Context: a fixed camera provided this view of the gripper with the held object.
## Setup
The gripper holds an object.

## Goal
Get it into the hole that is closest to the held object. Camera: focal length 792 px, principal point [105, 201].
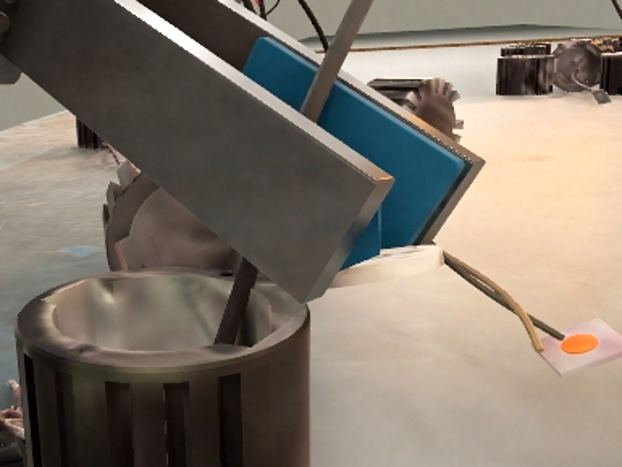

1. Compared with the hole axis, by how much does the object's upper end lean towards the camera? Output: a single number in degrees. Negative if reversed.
-12
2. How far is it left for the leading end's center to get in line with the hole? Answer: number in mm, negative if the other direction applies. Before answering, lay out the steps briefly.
Leading end at [363, 275], hole at [159, 308]
Gap along the axis ≈ 4.6 mm
Pushed straight in, it lands at [363, 301]
Its miss has a component of 203.7 px right
Scale that way ≈ 5.91 px/mm
Offset = 203.7 / 5.91 = 34.5 mm
=> 34.5
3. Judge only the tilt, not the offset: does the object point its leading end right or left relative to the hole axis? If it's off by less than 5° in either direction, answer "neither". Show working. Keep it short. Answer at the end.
Leading end at [363, 275]
10 mm back along its center line: [352, 217]
If it were straight, that would be at [363, 217]
The difference has a component of 10.3 px left
At about 6.19 px/mm, that's 10.3 / 6.19 = 1.7 mm
Its upper end leans asin(1.7 / 10) = 10° that way, so its leading end points right
=> Right
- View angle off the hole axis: 70°
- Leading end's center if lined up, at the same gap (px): [158, 282]
